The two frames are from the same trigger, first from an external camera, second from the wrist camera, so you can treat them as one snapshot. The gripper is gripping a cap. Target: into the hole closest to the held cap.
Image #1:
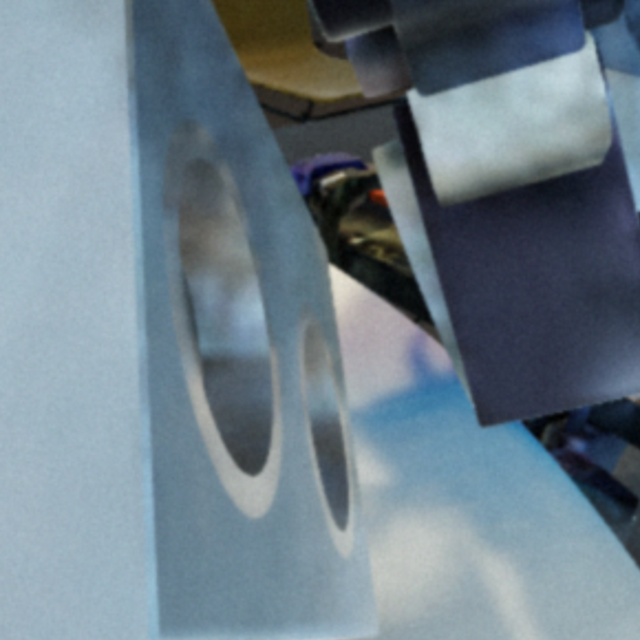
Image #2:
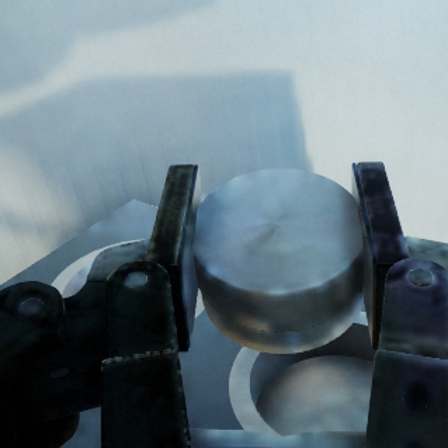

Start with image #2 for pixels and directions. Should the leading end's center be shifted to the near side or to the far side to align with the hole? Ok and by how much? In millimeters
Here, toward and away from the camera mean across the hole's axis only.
Near side, 2.3 mm
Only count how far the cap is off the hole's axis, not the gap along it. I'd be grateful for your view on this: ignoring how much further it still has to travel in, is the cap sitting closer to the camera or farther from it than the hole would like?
farther
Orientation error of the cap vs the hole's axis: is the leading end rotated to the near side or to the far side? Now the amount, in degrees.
Far side, 11°
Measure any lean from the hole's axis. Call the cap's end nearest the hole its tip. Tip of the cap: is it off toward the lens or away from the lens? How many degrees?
Away from the lens, 11°
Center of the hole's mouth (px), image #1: [232, 314]
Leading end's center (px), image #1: [425, 278]
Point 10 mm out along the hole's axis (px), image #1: [308, 300]
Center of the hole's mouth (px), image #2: [335, 379]
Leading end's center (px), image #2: [282, 282]
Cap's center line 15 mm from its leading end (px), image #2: [277, 232]
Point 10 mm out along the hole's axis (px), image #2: [333, 342]
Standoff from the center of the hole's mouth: 24.8 mm
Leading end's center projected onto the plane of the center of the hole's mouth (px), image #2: [290, 373]
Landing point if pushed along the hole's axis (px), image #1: [250, 311]
